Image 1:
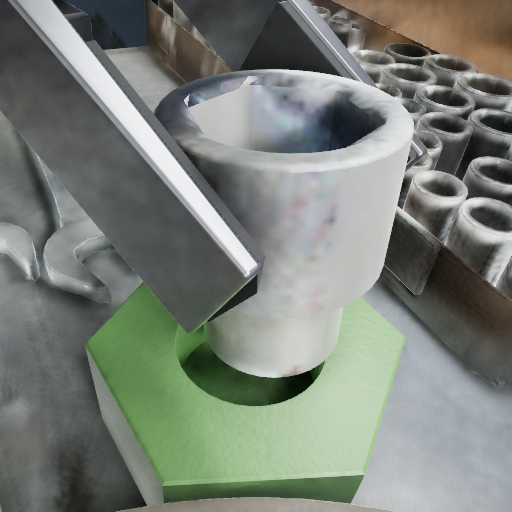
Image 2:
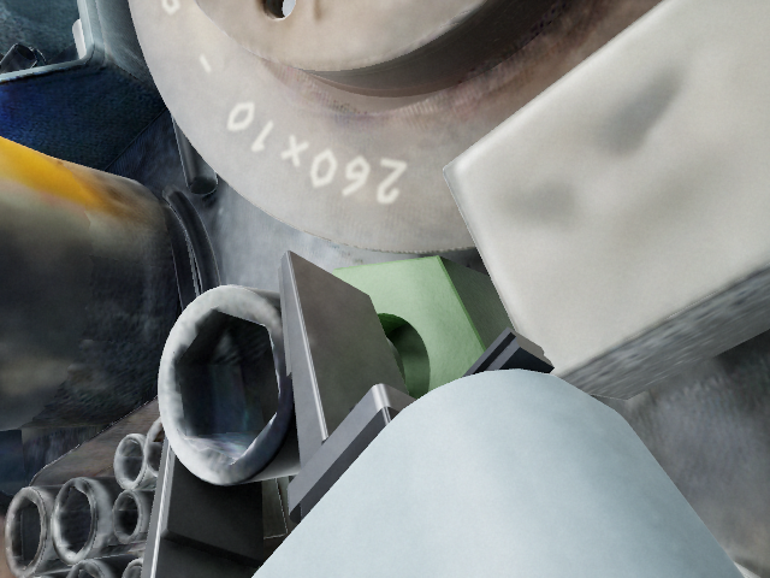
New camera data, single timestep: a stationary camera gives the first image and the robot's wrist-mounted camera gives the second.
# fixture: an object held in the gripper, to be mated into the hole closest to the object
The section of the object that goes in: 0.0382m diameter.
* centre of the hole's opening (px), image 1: [251, 338]
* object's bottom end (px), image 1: [271, 325]
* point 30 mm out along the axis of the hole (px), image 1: [260, 260]
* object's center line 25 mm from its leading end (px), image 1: [275, 256]
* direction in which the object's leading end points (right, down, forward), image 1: [-0.02, 0.79, 0.61]
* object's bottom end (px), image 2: [359, 382]
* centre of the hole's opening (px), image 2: [377, 375]
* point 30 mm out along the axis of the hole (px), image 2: [319, 367]
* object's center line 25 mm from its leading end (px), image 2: [313, 382]
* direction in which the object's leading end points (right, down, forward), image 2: [0.55, 0.11, 0.83]
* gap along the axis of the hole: 2 mm
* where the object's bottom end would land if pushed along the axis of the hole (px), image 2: [363, 383]
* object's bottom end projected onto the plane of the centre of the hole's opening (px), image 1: [270, 331]
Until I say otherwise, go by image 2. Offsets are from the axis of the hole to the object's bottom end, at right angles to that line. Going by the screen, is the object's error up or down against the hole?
The error is down on the screen.
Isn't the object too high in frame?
No
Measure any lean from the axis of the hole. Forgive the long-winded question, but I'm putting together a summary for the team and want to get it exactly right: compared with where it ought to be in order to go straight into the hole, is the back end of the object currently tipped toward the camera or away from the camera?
Toward
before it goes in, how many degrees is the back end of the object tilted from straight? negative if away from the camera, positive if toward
+3°
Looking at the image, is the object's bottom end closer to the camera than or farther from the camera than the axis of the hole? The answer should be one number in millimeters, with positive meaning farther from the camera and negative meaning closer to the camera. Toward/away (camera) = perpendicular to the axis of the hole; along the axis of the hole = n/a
5
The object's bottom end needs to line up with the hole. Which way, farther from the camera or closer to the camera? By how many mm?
5 mm closer
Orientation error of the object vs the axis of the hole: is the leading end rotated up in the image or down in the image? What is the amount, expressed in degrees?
4° up
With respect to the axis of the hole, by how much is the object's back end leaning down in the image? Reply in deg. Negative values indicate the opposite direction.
4
